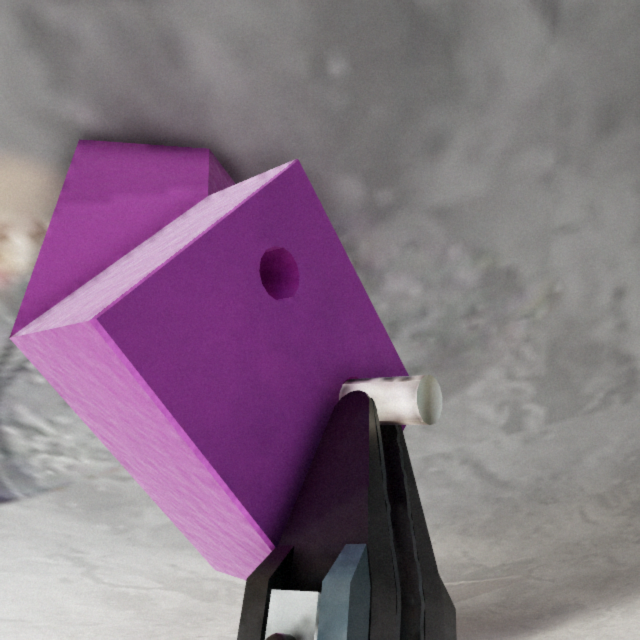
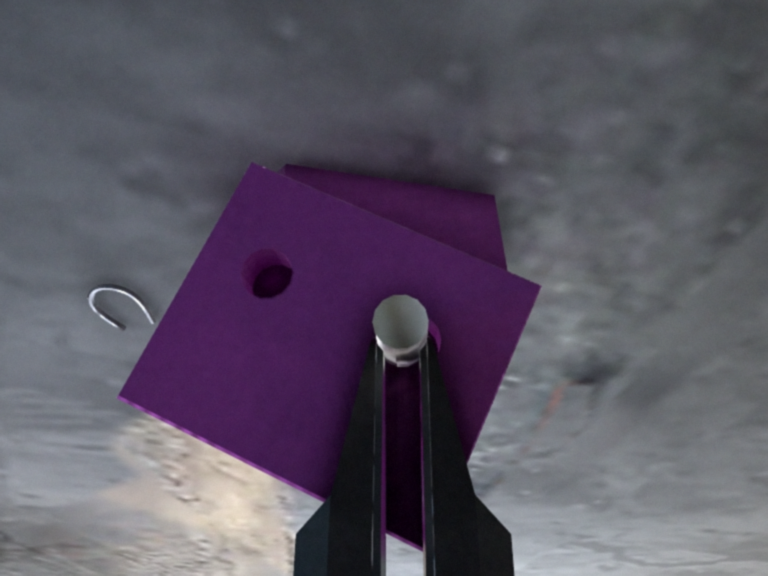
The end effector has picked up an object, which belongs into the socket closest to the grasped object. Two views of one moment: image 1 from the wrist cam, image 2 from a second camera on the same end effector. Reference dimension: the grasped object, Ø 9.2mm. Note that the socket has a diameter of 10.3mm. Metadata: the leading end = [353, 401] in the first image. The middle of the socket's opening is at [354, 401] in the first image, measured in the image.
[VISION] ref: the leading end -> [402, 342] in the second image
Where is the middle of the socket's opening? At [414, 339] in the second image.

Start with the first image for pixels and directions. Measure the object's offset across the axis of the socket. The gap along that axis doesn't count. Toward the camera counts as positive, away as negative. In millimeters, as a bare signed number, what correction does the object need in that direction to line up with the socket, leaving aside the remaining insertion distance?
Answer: -2.4
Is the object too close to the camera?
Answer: Yes.
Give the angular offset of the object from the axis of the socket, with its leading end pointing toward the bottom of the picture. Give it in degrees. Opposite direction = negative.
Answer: 1
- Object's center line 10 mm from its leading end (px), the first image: [394, 400]
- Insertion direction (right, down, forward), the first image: [-0.75, 0.10, 0.65]
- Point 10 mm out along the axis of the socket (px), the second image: [415, 328]
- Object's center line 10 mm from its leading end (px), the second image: [401, 331]
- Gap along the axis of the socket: 1.6 mm
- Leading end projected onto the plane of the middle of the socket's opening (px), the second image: [402, 344]
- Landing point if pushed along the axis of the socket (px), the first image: [347, 401]
